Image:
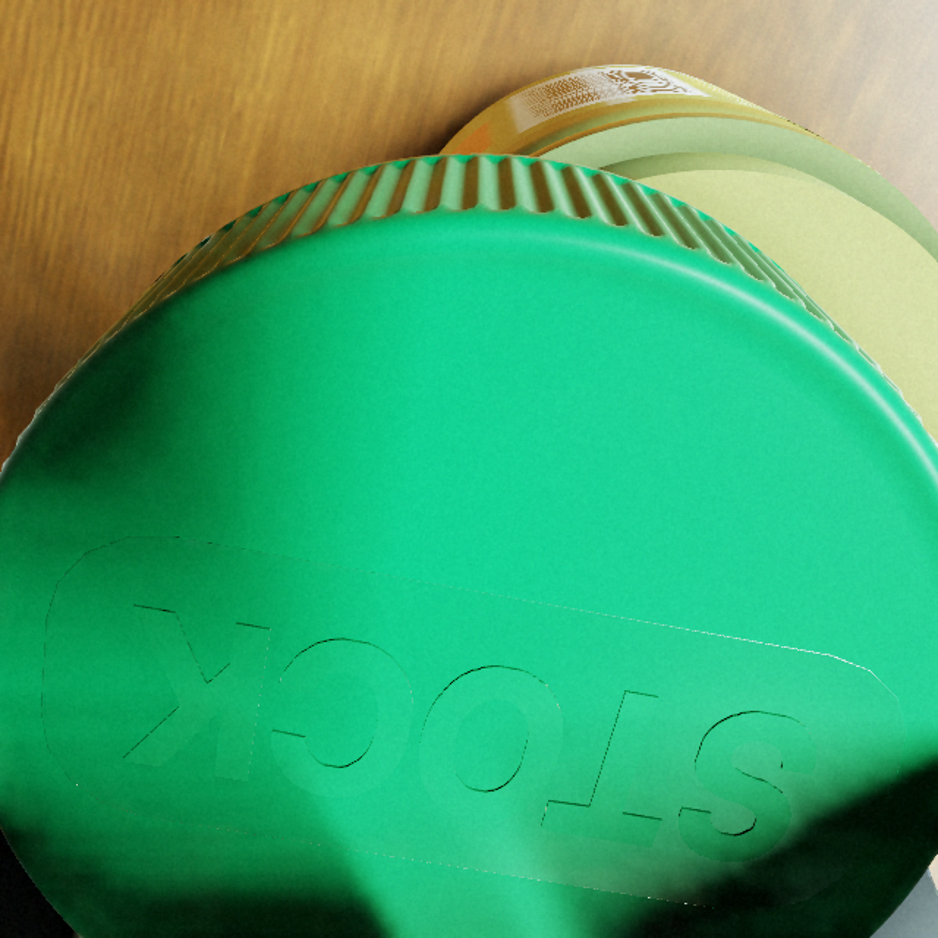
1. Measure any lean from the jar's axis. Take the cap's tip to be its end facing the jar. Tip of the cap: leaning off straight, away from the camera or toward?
Away
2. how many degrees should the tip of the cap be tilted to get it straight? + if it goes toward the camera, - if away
+2°
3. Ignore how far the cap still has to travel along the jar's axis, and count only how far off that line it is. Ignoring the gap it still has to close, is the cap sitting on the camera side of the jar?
Yes
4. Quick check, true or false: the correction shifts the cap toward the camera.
False
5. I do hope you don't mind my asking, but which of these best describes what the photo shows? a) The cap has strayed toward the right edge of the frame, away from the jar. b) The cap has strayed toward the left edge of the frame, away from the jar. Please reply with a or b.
b
